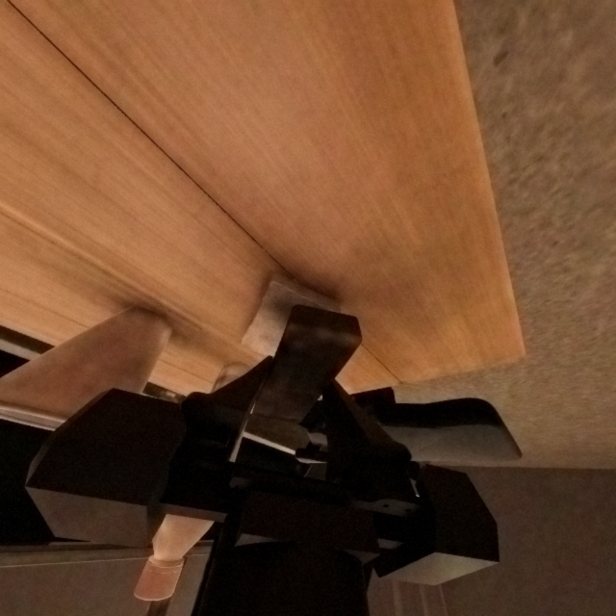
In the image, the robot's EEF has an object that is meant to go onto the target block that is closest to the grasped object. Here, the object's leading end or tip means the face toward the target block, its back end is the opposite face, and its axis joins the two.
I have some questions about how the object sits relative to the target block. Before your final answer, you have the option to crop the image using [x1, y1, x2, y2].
[220, 230, 470, 480]
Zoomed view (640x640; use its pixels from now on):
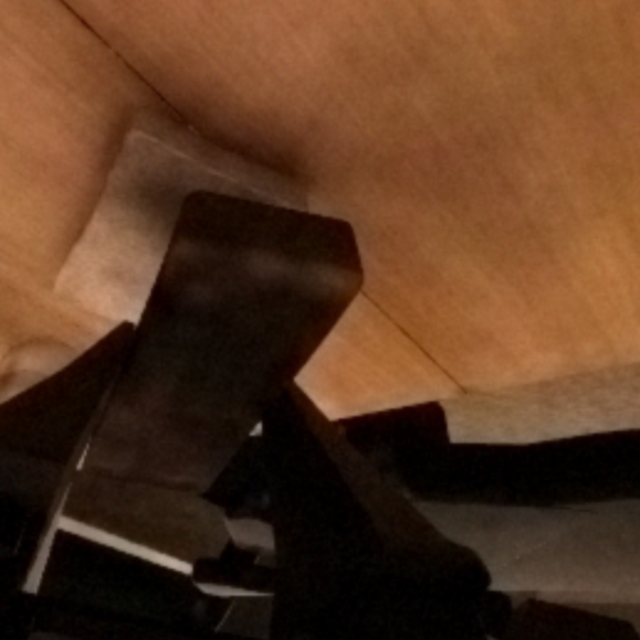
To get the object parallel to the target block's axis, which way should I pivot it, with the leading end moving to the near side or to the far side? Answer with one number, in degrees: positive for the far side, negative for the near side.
-11
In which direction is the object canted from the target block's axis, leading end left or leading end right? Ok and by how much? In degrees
left, 1 degree
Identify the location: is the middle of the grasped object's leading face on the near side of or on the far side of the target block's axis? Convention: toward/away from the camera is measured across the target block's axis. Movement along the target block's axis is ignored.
near side
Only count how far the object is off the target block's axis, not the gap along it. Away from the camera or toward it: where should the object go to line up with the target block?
Away from it
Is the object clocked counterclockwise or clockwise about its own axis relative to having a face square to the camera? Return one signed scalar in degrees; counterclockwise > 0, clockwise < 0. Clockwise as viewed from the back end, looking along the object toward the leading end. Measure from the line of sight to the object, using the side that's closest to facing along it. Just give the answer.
-14
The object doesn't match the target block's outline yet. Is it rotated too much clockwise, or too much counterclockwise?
It's rotated too much counterclockwise.
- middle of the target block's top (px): (160, 264)
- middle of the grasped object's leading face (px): (204, 335)
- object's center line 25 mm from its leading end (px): (196, 396)
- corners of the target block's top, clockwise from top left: (127, 131), (311, 219), (180, 346), (46, 297)
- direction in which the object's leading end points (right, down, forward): [0.06, -0.54, 0.84]
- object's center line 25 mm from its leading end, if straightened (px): (193, 403)
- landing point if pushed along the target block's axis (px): (215, 266)
